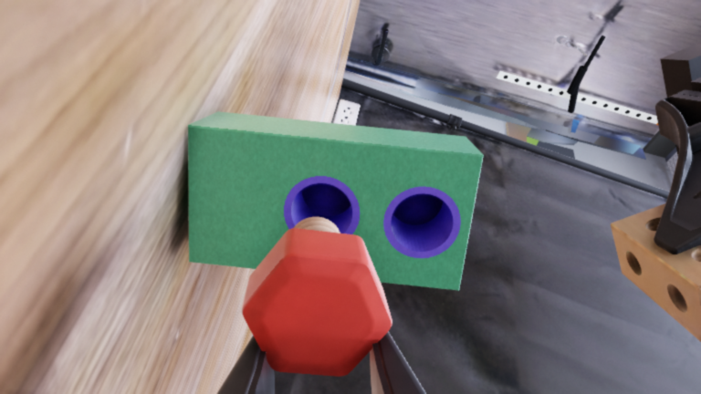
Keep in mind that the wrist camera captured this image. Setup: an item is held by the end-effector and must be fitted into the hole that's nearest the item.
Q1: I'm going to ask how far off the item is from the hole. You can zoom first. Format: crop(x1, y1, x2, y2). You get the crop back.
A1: crop(230, 144, 480, 394)
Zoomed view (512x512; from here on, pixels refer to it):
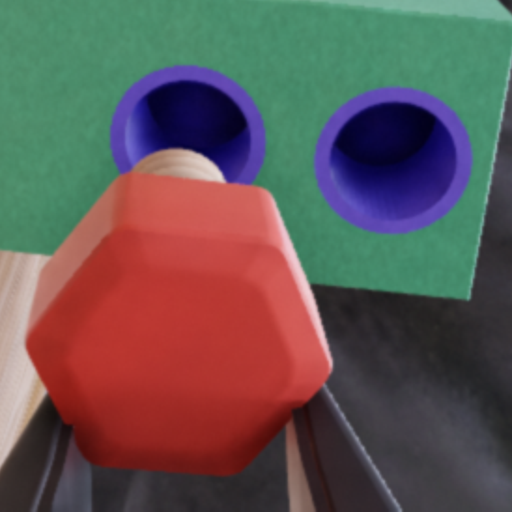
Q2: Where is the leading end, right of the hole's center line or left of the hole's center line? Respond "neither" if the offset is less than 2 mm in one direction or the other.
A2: neither
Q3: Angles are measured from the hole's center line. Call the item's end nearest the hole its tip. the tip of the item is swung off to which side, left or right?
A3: left
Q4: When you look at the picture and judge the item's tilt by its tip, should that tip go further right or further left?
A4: The tip should go further right.
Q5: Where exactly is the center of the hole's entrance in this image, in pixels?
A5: (187, 140)
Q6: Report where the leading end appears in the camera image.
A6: (174, 195)
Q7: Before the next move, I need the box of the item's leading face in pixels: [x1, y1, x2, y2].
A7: [121, 146, 227, 242]
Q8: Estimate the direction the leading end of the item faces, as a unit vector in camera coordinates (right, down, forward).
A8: [-0.08, -0.33, 0.94]
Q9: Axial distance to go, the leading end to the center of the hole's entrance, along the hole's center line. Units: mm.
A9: 18.7 mm
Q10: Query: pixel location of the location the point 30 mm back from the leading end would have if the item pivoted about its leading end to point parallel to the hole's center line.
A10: (135, 327)
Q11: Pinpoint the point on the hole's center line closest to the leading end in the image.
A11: (171, 194)
